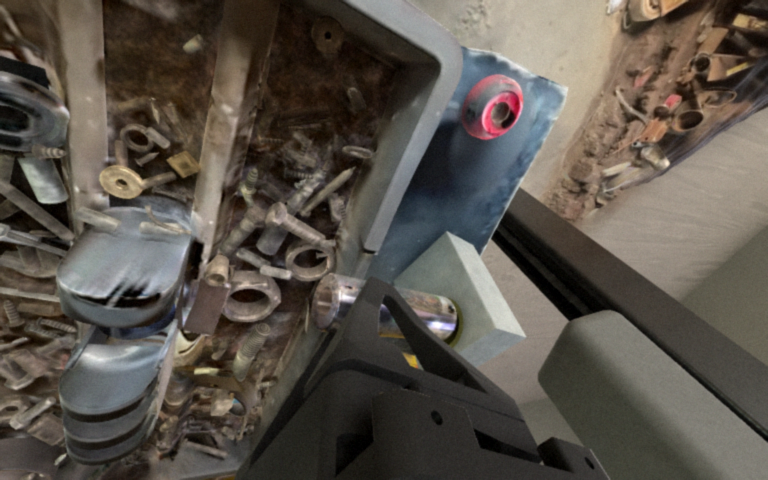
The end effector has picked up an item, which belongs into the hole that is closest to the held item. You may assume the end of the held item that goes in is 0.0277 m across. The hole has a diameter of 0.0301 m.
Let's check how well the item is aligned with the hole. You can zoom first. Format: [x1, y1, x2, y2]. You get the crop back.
[250, 190, 510, 450]
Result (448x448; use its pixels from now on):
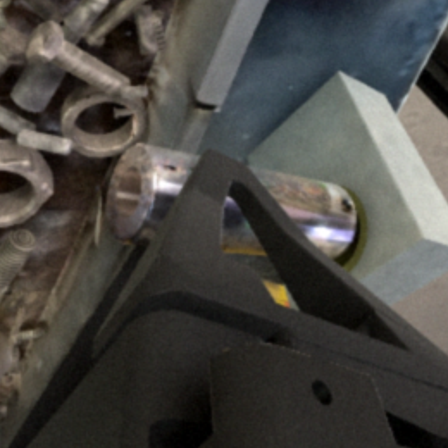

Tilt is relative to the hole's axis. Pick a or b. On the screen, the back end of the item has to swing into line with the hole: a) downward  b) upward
b

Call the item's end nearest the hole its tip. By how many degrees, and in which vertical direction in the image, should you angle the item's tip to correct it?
6° down

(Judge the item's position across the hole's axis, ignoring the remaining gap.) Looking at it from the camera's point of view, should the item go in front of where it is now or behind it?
behind

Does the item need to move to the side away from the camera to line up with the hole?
Yes

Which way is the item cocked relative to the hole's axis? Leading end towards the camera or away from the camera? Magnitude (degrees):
Away, 1°

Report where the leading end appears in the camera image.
[328, 221]

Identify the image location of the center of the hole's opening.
[328, 231]

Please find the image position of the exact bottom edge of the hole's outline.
[319, 271]

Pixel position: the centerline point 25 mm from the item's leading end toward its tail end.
[278, 214]

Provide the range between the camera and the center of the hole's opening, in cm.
21.2 cm

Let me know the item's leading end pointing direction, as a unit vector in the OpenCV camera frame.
[0.78, 0.24, 0.58]

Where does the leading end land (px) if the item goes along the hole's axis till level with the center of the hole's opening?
[345, 226]

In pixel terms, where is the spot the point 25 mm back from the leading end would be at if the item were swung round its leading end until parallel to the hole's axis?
[279, 207]

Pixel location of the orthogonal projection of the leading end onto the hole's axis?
[311, 226]
